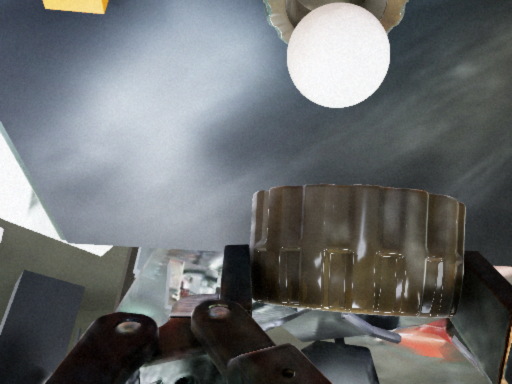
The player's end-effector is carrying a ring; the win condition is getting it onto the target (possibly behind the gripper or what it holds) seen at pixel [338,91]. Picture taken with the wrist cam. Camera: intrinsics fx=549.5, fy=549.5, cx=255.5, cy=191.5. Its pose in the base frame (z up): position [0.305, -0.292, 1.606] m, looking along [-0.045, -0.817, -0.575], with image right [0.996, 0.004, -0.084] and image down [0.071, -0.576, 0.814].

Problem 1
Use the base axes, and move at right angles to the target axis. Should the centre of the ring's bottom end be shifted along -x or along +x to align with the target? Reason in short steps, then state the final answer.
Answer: Move right ≈ -5.0 mm, along [0.99, 0.14, 0.00]
Move to the far side ≈ 0.3 mm, along [0.14, -0.99, 0.00]
x: -5.0 × 0.99 + 0.3 × 0.14 = -4.9 mm
Answer: -x
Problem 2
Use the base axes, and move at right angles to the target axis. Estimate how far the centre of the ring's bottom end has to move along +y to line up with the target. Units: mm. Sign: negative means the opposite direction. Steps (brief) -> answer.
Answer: Move right ≈ -5.0 mm, along [0.99, 0.14, 0.00]
Move to the far side ≈ 0.3 mm, along [0.14, -0.99, 0.00]
y: -5.0 × 0.14 + 0.3 × -0.99 = -1.0 mm
Answer: -1.0
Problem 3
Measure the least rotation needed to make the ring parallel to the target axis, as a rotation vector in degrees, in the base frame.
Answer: [-26, 0, 0]
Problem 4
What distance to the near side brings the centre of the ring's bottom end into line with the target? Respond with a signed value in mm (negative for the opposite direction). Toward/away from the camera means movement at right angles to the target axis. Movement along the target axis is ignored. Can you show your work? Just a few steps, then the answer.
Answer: Leading end at (355, 201), target at (338, 91)
Gap along the axis ≈ 46.6 mm
Pushed straight on, it lands at (352, 90)
Its miss has a component of 0.5 px to the near side
Scale that way ≈ 2.09 px/mm
Offset = 0.5 / 2.09 = 0.2 mm
Answer: -0.2
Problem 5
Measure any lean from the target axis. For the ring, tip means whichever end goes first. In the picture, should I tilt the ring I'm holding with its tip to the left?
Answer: Yes
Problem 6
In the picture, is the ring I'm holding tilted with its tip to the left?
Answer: No
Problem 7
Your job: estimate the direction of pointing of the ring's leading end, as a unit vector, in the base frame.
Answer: [-0.01, 0.44, -0.90]
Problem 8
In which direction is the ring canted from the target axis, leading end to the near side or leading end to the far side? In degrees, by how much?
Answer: Near side, 26°
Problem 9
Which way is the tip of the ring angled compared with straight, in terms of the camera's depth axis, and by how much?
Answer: Toward the camera, 26°
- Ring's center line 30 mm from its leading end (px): (350, 303)
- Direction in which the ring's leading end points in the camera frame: [0.07, -0.99, 0.16]
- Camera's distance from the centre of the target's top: 19.7 cm
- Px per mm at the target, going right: 2.9
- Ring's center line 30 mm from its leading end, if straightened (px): (357, 293)
